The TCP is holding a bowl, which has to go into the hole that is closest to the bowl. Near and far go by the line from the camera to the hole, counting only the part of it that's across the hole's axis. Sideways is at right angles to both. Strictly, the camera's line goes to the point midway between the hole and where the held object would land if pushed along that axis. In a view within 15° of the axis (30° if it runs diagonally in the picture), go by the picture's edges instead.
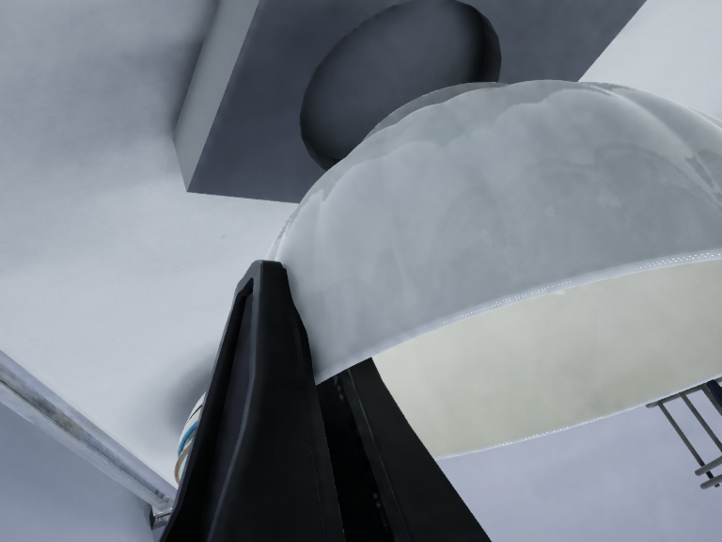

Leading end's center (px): (448, 160)
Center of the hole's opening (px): (403, 102)
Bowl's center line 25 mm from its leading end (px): (475, 238)
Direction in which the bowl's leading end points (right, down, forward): [-0.20, -0.86, 0.47]
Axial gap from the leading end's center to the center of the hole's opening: 42.1 mm
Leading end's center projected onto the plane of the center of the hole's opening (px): (389, 67)
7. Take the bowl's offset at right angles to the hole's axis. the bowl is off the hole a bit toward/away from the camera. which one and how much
toward, 16.0 mm
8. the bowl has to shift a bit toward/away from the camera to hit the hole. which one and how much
away, 16.0 mm
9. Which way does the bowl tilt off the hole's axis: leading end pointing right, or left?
Right
